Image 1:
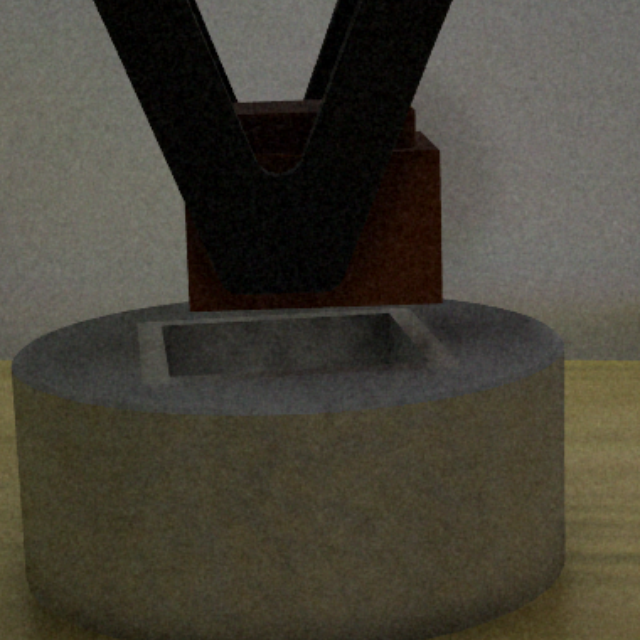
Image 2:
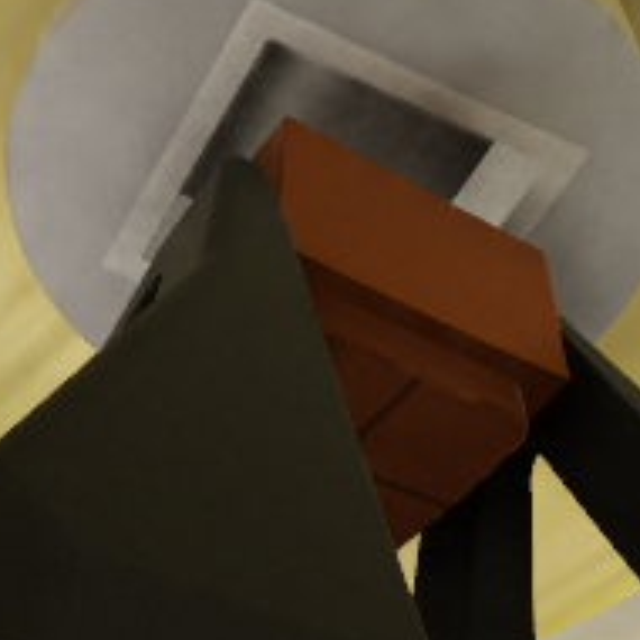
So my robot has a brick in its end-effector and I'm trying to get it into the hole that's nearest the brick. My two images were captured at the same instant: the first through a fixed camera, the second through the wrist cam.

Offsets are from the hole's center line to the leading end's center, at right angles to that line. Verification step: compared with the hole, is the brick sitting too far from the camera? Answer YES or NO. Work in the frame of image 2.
YES

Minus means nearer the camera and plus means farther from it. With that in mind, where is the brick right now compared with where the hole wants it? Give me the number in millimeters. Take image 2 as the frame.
+4.4 mm

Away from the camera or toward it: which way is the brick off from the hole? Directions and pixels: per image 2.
away

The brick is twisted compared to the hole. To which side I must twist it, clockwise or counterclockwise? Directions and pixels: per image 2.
Counterclockwise

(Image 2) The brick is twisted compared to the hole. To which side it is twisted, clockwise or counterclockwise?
Clockwise
